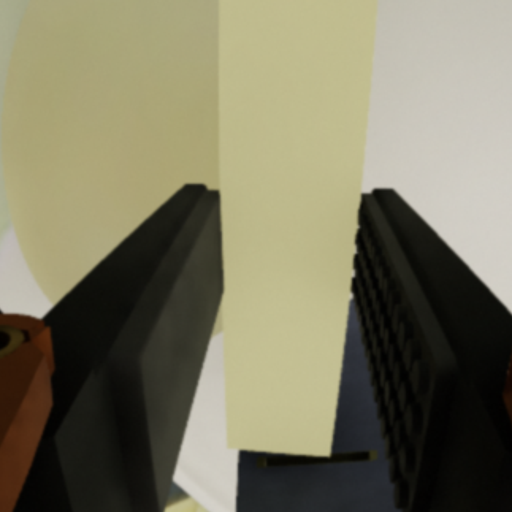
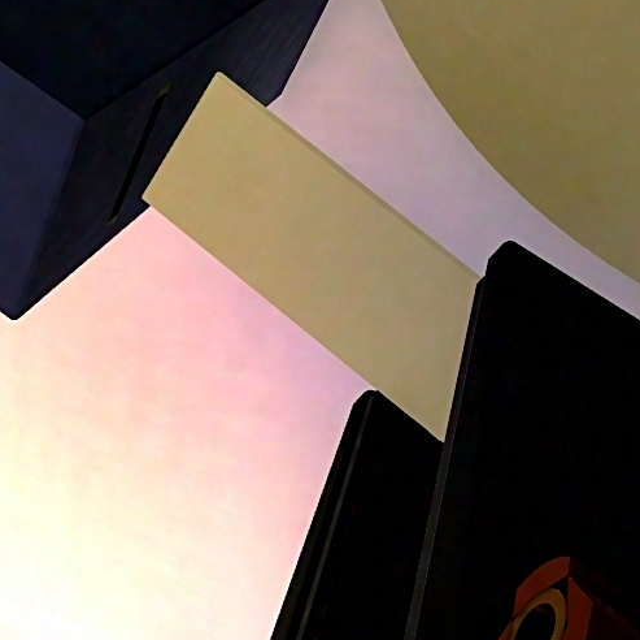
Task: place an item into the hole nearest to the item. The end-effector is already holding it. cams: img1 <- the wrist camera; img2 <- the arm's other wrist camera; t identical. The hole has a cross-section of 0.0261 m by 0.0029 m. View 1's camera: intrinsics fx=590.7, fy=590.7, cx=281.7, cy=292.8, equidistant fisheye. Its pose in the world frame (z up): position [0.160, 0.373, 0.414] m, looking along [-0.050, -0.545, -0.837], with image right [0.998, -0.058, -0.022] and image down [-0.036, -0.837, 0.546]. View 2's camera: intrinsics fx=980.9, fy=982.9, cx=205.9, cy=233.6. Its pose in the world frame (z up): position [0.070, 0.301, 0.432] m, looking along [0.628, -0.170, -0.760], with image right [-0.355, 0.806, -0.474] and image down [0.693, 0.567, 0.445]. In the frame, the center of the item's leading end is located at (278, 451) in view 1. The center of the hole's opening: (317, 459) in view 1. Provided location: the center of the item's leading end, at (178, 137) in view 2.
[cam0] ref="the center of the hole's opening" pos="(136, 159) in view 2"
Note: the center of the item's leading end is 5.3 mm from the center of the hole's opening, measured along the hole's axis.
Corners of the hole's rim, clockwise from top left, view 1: (265, 457), (369, 451), (370, 459), (265, 466)
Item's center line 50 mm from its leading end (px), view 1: (286, 272)
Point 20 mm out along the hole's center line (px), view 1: (316, 401)
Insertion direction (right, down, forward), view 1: [0.06, 0.84, 0.54]
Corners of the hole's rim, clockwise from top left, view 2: (156, 98), (167, 91), (117, 214), (108, 222)
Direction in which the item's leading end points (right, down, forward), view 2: [-0.77, -0.63, 0.11]
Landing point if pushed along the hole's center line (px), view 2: (149, 117)
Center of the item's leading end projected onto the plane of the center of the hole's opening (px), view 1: (279, 465)

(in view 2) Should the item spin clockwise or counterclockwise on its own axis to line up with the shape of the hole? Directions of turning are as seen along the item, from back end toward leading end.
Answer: Counterclockwise

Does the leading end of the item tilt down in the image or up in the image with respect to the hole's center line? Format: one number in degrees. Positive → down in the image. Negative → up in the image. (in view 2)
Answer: -4

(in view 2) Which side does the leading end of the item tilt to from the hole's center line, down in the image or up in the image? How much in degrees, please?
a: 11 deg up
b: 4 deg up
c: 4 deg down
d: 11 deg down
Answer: b

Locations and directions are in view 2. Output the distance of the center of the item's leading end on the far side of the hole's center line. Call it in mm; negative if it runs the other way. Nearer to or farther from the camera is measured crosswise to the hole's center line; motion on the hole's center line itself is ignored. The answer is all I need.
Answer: -7.0

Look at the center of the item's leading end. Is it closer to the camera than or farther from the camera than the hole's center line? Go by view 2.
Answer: Closer

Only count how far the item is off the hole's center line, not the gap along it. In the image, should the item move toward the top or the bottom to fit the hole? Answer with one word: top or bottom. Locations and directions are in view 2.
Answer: bottom

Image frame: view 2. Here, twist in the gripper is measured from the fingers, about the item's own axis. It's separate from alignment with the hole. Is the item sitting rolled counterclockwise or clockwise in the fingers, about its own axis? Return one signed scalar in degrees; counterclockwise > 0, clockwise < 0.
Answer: -3

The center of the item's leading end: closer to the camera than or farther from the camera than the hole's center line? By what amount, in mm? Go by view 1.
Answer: Closer, 1.3 mm
